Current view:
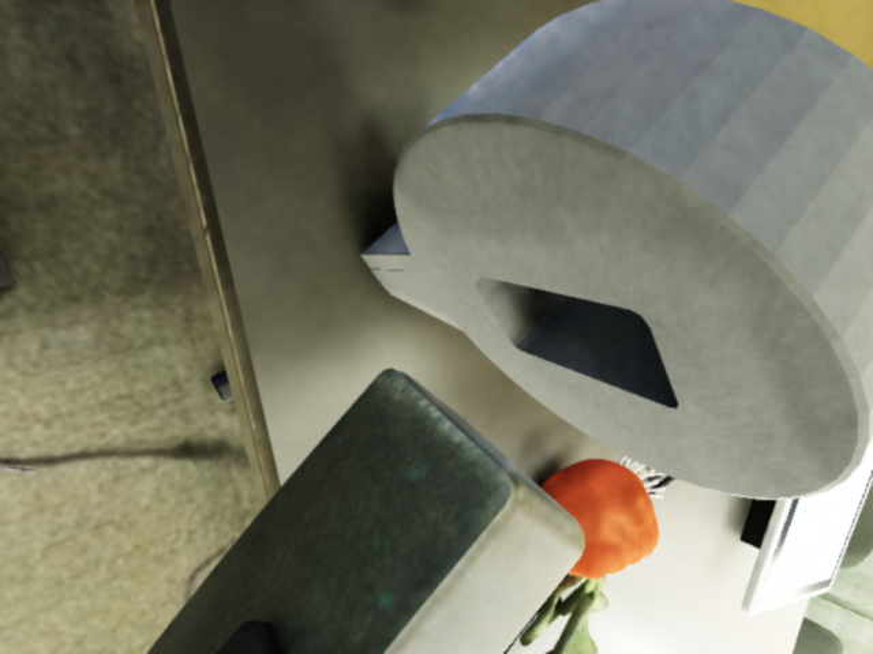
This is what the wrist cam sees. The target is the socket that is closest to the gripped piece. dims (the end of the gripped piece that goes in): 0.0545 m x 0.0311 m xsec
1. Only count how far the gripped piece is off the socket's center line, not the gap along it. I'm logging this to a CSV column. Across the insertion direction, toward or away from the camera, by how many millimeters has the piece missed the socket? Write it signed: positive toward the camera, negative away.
10.9

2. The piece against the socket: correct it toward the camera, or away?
away

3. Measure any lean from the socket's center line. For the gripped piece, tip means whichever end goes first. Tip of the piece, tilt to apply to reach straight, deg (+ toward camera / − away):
-10.5°
